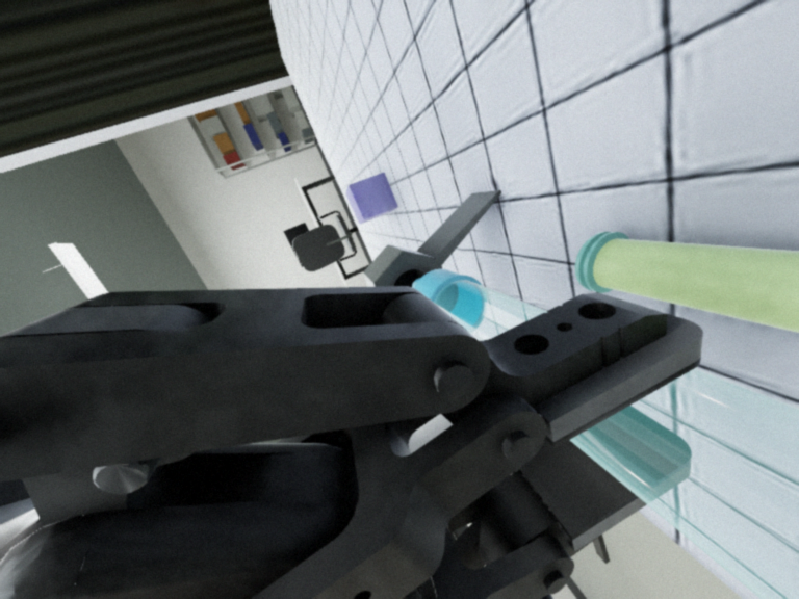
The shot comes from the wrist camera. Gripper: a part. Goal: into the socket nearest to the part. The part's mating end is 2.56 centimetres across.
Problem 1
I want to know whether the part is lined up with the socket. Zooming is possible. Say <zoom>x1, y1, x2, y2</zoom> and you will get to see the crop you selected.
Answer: <zoom>330, 210, 490, 370</zoom>
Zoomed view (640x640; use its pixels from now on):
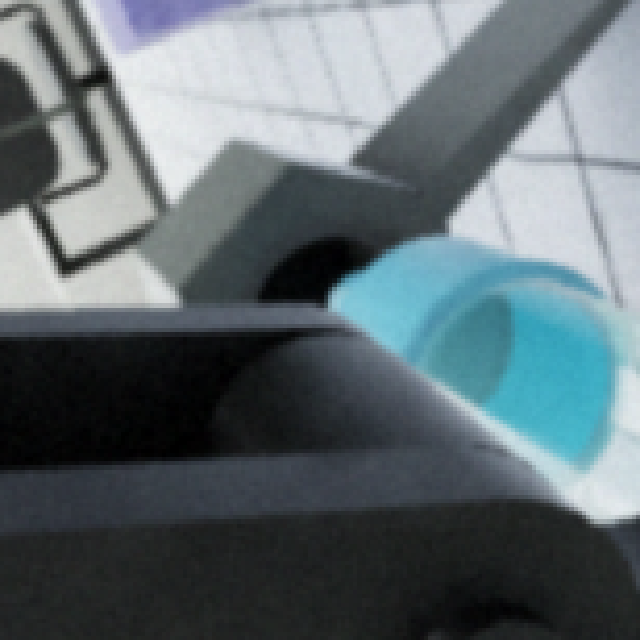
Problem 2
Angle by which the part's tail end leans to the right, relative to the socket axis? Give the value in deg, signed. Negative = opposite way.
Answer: 1.1
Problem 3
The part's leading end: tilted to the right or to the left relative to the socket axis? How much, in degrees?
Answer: left, 1.1 degrees
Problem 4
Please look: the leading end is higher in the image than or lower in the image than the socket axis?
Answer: higher
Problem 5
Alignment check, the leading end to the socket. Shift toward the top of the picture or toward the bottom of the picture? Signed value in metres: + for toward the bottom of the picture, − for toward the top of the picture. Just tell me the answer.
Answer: 0.0033
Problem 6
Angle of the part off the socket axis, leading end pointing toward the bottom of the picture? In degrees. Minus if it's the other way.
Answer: 0.5
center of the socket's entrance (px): (333, 320)
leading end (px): (359, 304)
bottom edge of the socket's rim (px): (331, 399)
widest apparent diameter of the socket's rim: 168 px
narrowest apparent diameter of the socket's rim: 151 px
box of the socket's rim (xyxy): [252, 237, 410, 399]
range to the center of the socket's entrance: 18.3 cm
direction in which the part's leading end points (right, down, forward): [-0.33, -0.27, 0.90]
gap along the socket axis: 0.0041 m
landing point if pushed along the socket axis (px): (350, 298)
